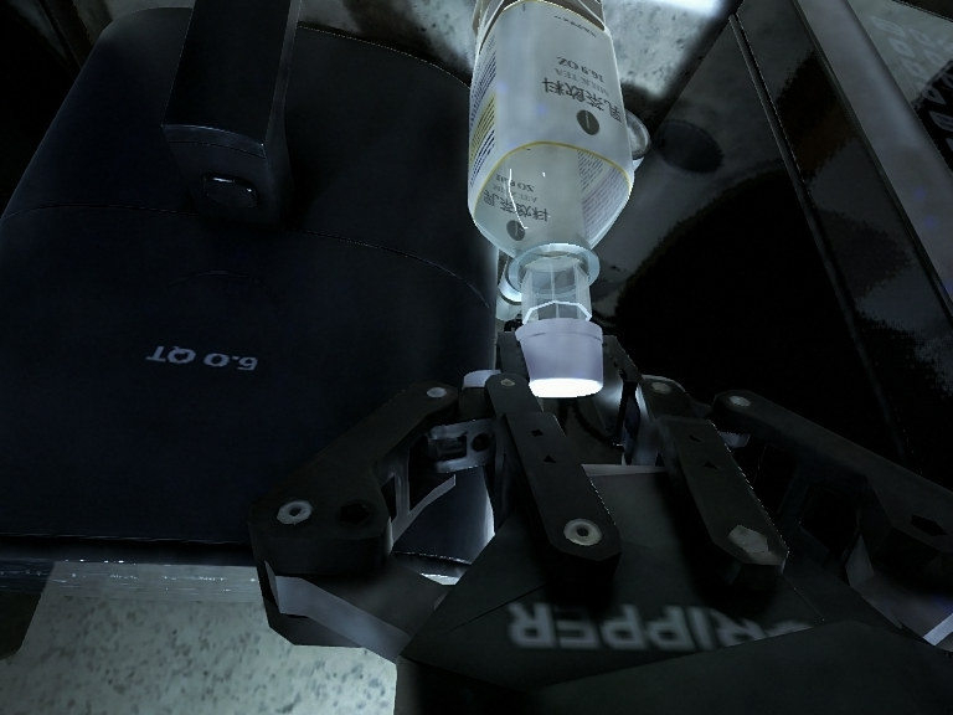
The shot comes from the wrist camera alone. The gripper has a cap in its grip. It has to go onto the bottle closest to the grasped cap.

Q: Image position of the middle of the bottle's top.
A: [556, 319]

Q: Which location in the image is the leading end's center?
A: [558, 332]

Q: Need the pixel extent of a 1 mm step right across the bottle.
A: 2.9

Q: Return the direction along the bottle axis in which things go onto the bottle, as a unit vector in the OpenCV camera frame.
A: [0.02, -0.89, 0.45]

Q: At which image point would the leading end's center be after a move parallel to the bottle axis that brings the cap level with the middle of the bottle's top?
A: [557, 319]

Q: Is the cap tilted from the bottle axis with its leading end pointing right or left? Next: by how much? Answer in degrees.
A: 2° right

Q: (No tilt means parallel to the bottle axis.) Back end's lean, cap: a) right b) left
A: b

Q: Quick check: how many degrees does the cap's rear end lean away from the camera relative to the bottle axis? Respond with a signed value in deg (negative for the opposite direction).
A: 11
